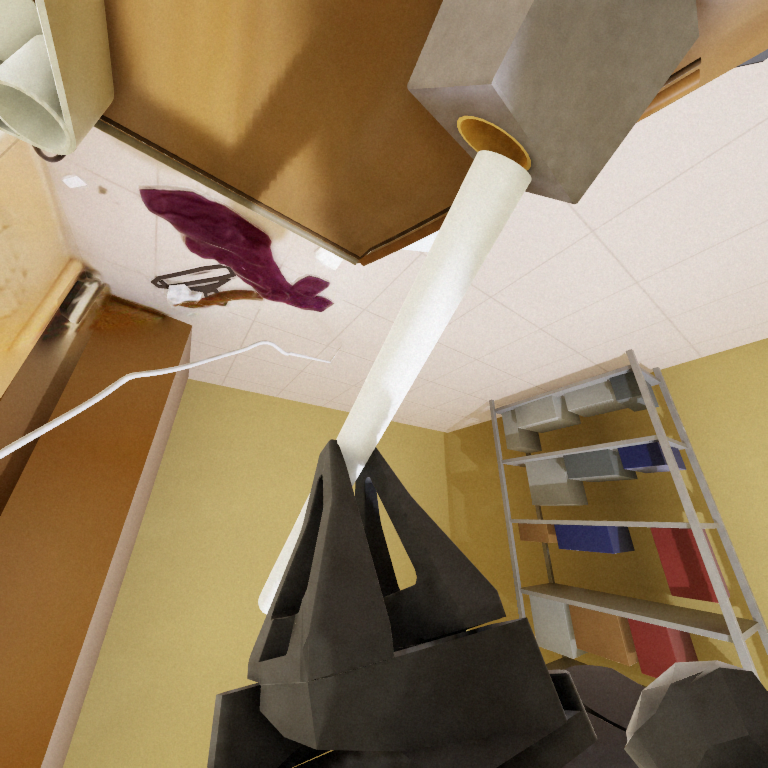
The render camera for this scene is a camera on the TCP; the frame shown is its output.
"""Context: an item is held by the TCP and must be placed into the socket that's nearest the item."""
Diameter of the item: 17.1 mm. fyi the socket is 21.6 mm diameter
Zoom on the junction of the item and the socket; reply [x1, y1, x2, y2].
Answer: [360, 50, 620, 310]
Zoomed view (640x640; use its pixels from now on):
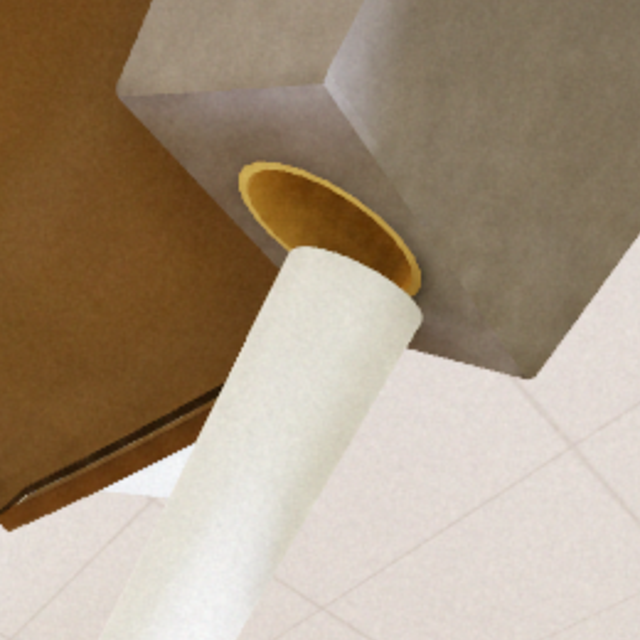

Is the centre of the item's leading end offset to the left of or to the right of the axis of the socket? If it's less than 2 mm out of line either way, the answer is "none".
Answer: right

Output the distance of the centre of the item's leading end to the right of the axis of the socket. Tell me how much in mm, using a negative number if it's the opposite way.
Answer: 6

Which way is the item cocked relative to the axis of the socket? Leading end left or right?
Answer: left

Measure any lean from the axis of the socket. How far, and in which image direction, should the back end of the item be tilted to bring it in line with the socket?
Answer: 3° to the left
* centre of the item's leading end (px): (354, 288)
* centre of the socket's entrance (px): (328, 236)
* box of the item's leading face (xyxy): [288, 246, 422, 327]
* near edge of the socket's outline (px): (346, 198)
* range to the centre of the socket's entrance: 11.0 cm
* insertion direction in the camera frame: [0.47, -0.77, -0.42]
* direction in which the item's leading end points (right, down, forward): [0.42, -0.79, -0.44]
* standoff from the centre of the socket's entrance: 3 mm
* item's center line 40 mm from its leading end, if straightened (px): (168, 600)
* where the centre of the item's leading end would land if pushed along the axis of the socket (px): (369, 263)
